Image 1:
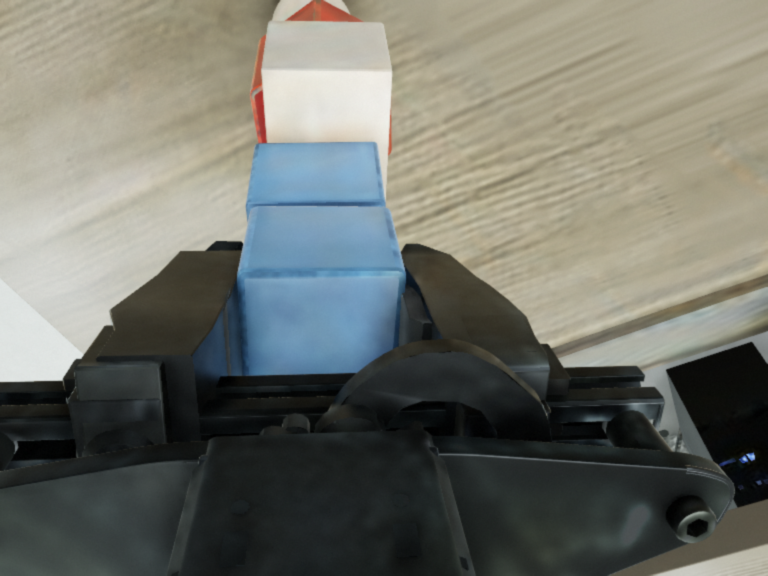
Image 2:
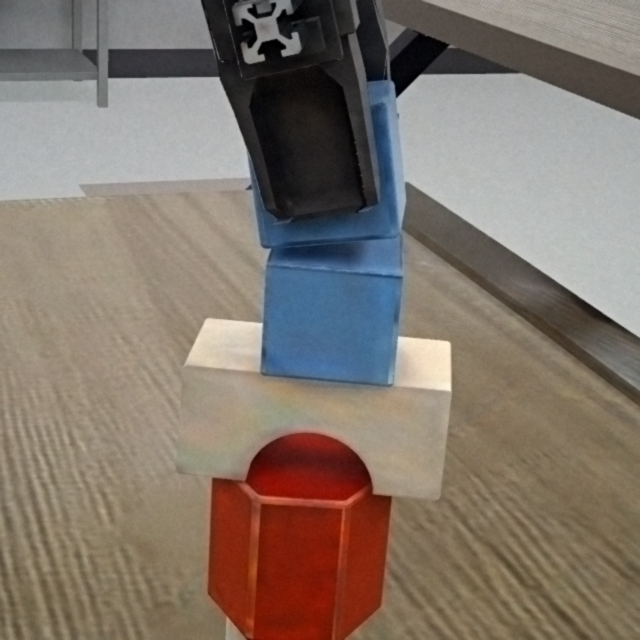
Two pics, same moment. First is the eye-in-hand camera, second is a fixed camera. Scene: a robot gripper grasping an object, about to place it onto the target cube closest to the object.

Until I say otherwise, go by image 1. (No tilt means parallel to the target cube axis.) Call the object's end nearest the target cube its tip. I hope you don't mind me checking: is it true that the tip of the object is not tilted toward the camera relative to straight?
Yes
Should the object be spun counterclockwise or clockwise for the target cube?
Counterclockwise
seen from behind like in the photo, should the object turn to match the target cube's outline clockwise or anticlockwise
anticlockwise
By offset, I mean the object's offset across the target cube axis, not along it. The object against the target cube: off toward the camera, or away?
toward the camera
